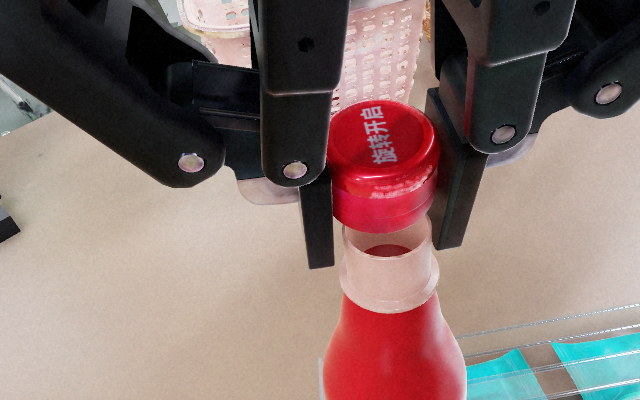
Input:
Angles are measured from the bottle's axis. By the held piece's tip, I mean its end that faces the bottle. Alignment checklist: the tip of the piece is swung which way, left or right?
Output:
left

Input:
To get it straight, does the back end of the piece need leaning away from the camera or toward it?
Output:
Away from the camera

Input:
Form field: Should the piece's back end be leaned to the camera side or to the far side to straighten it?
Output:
The back end should be leaned 11.0° to the far side.

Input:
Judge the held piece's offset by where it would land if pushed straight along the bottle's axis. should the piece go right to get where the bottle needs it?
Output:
yes

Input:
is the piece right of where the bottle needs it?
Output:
no

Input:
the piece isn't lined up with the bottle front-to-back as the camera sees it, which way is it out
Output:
back, away from the camera

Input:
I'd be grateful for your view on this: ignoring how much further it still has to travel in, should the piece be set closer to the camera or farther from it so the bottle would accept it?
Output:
closer
